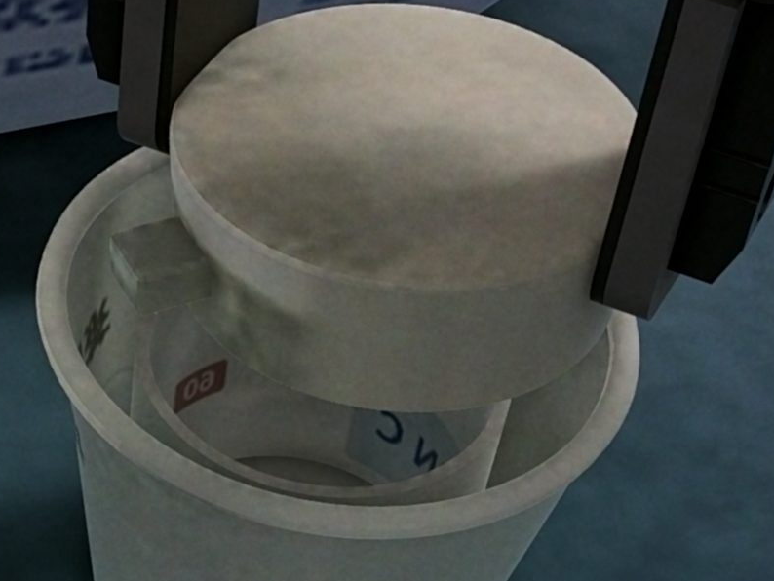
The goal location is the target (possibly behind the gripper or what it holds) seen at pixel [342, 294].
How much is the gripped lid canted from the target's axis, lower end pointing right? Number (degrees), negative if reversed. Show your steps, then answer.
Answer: Lower end at (395, 261)
10 mm back along its center line: (403, 193)
If it were straight, that would be at (408, 196)
The difference has a component of 5.7 px left
At about 8.62 px/mm, that's 5.7 / 8.62 = 0.7 mm
Its back end leans asin(0.7 / 10) = 4° that way, so its lower end points right
=> 4

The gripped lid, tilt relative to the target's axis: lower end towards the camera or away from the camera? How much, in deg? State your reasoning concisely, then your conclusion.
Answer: Lower end at (395, 261)
10 mm back along its center line: (403, 193)
If it were straight, that would be at (408, 196)
The difference has a component of 1.3 px away from the camera
At about 5.37 px/mm, that's 1.3 / 5.37 = 0.2 mm
Its back end leans asin(0.2 / 10) = 1° that way, so its lower end points towards the camera
=> 1° towards

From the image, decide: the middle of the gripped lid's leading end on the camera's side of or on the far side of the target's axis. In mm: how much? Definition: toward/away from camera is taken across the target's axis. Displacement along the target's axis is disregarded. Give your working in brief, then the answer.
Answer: Lower end at (395, 261), target at (342, 294)
Gap along the axis ≈ 4.7 mm
Pushed straight in, it lands at (388, 290)
Its miss has a component of 13.1 px away from the camera
Scale that way ≈ 5.44 px/mm
Offset = 13.1 / 5.44 = 2.4 mm
=> 2.4 mm to the far side

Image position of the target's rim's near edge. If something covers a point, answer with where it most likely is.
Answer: (299, 497)

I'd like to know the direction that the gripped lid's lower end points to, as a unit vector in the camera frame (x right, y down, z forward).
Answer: [-0.03, 0.70, 0.71]
